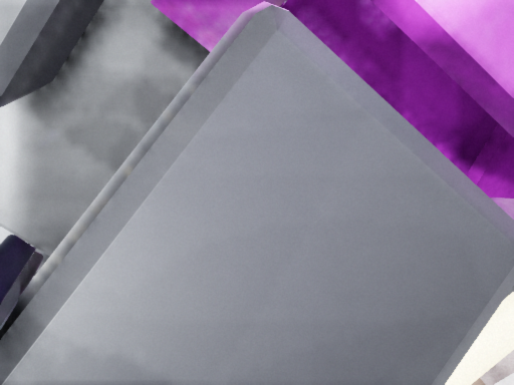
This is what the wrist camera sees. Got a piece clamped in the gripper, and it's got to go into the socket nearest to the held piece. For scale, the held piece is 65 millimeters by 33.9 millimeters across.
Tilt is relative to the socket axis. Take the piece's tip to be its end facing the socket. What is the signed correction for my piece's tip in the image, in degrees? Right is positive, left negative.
-3°

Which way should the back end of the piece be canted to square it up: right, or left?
It should be canted right.

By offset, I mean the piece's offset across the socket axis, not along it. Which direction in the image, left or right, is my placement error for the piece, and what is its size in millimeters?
Left, 3 mm

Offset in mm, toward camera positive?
8 mm

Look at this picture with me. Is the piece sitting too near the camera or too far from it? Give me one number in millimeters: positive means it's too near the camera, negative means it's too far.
+8 mm

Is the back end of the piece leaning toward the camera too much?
No

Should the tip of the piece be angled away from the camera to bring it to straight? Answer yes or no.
yes

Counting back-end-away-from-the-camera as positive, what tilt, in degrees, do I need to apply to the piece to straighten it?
-4 degrees
